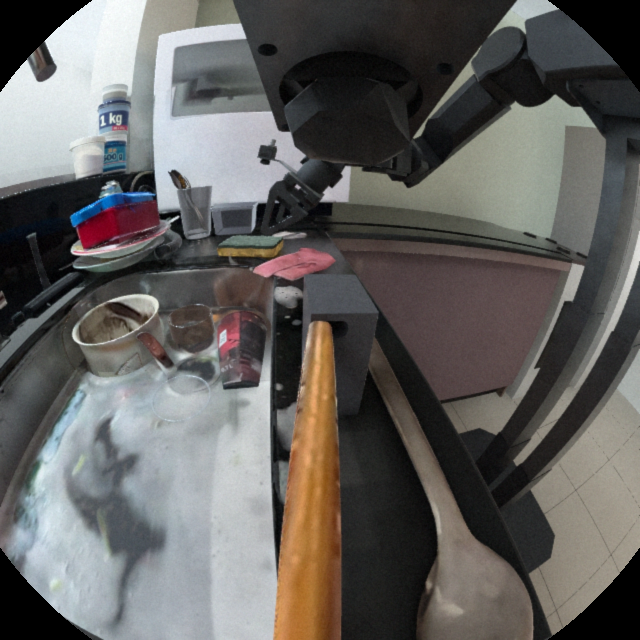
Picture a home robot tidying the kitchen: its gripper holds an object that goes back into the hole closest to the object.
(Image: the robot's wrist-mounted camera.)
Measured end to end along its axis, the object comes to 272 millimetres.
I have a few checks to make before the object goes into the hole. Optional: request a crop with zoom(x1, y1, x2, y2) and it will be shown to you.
zoom(260, 280, 380, 400)
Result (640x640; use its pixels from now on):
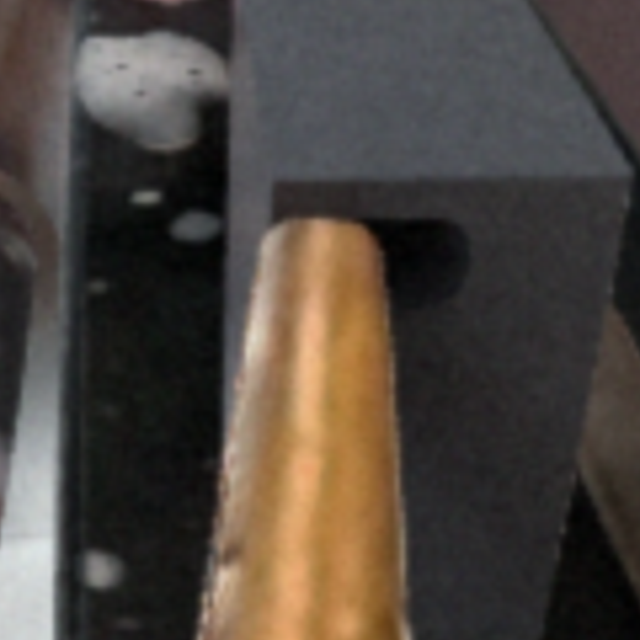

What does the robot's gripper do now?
Swing the object's tail end 9 deg right and 3 deg closer to the camera, pivoting on its leading end. Shift the object 6.3 mm right and 4.0 mm farther from the camera. Then push it straight in.
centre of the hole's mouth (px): x=393, y=265
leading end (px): x=320, y=253
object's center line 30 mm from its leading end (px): x=311, y=493
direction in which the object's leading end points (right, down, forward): [0.02, -0.58, 0.82]
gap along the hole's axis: 1.2 mm
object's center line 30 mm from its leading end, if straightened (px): x=366, y=467
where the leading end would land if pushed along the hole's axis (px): x=318, y=246
